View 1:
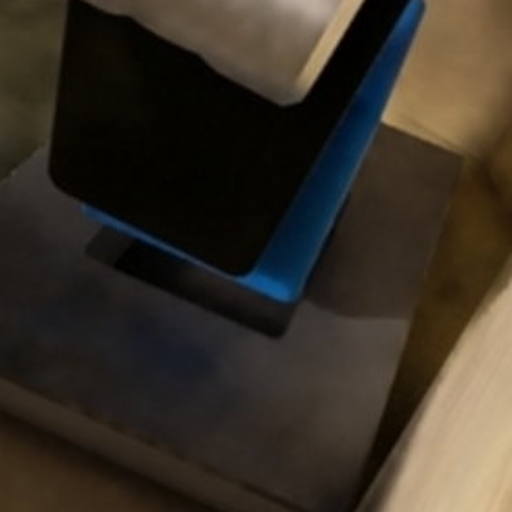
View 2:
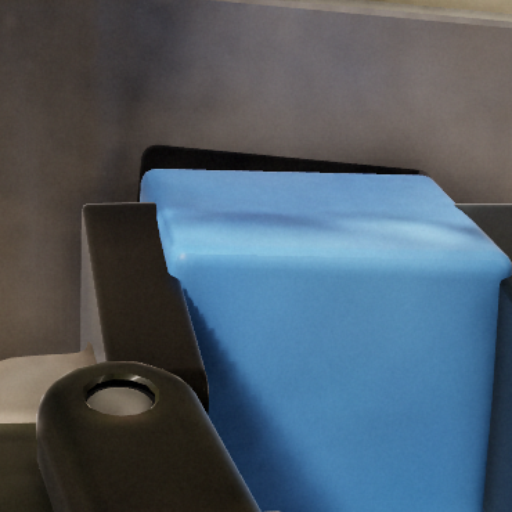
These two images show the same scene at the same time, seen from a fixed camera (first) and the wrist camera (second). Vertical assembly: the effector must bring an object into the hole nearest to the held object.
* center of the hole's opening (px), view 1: (231, 219)
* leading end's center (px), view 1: (232, 192)
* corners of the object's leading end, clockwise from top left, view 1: (187, 99), (350, 173), (291, 310), (76, 216)
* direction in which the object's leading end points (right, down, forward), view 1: [-0.32, 0.63, 0.71]
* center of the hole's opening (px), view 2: (273, 291)
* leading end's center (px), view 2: (277, 301)
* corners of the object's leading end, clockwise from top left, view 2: (140, 165), (433, 172), (408, 430), (127, 425)
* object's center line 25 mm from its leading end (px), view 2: (323, 390)
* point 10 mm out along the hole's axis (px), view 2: (279, 314)
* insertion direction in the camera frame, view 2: [0.06, -0.20, 0.98]
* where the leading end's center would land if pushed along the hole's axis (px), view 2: (274, 288)
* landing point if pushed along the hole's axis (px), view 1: (229, 218)
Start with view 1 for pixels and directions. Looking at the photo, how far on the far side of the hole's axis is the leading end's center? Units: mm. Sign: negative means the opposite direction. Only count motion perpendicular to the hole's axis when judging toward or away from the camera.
0.2
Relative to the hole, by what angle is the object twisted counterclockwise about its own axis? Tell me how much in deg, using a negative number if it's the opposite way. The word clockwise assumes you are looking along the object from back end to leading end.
3
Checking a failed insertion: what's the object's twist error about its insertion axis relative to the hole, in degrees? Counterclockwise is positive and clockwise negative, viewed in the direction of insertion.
3°
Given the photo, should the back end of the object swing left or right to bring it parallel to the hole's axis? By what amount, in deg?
left, 6°
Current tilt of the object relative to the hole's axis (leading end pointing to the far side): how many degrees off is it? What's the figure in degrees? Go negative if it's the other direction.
-4
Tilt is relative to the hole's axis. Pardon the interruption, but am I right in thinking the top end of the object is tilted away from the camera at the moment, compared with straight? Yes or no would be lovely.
Yes
